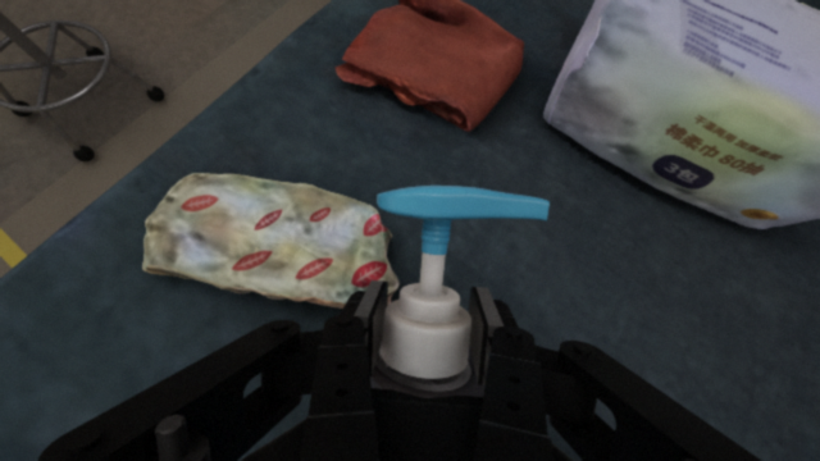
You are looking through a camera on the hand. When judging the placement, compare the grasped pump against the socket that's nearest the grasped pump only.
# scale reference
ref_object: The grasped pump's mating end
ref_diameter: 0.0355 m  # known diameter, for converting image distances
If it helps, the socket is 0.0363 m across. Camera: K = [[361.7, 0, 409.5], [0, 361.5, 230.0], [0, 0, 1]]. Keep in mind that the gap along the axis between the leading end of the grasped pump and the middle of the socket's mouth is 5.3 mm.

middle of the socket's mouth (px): (420, 357)
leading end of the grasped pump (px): (424, 354)
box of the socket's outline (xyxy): [379, 335, 462, 384]
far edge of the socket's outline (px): (425, 338)
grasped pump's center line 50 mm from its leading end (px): (435, 234)
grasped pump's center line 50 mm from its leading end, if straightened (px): (451, 238)
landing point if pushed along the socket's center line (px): (421, 365)
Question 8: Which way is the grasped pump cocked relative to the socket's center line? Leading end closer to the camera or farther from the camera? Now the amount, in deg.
closer, 2 degrees
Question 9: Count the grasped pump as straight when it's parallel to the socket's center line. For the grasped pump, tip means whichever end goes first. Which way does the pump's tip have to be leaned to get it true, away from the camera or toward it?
Away
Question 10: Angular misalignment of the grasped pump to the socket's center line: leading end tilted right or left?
right
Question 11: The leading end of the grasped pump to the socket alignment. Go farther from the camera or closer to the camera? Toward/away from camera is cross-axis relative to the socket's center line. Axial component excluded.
farther
